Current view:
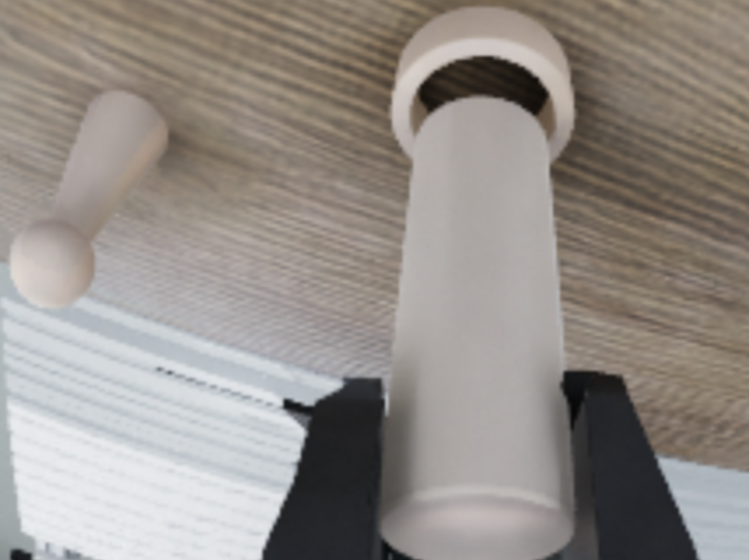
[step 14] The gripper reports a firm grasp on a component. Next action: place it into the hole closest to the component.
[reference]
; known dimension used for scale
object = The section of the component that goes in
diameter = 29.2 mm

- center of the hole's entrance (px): [482, 118]
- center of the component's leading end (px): [481, 149]
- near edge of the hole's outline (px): [484, 56]
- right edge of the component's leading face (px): [547, 150]
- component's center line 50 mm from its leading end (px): [478, 329]
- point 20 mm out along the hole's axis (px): [481, 176]
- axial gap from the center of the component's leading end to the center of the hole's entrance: 3.7 mm
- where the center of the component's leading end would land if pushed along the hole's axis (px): [481, 139]
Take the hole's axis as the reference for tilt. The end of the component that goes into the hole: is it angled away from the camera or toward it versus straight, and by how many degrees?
Toward the camera, 2°
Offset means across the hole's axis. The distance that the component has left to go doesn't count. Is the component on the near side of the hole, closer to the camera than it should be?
No
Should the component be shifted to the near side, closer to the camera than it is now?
Yes
